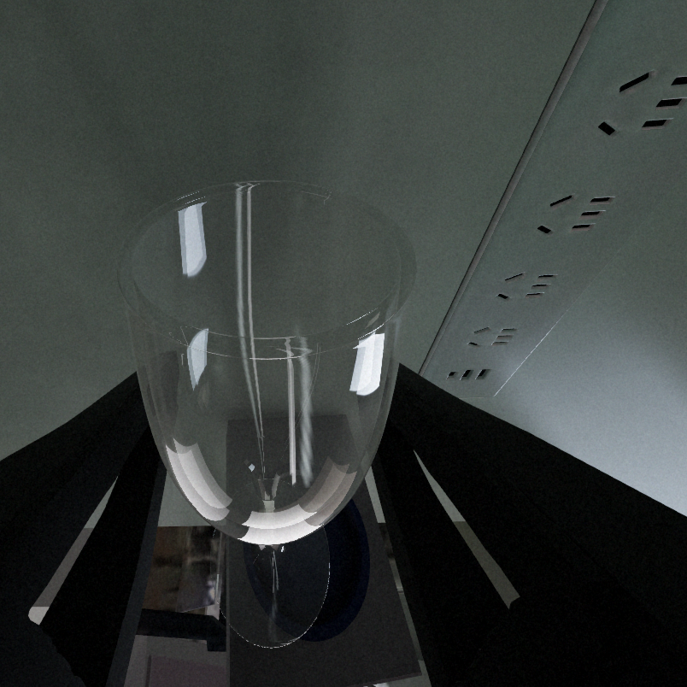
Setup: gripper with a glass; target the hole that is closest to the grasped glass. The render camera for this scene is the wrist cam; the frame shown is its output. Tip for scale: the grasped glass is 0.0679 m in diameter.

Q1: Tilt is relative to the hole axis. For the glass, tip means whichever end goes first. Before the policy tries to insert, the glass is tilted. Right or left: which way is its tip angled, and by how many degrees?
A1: Right, 8 degrees
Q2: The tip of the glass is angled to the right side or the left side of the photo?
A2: It is angled to the right side.
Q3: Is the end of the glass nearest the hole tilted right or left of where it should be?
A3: right
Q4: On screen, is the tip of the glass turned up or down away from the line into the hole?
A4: down
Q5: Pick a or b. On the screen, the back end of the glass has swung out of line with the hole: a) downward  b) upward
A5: b
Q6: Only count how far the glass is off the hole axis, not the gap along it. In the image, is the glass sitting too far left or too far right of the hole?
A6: Left
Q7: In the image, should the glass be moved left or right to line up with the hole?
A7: Right
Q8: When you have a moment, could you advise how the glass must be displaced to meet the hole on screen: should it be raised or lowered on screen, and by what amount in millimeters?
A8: Raised, 7.0 mm
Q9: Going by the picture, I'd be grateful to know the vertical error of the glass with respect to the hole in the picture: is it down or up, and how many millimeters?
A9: Down, 7.0 mm
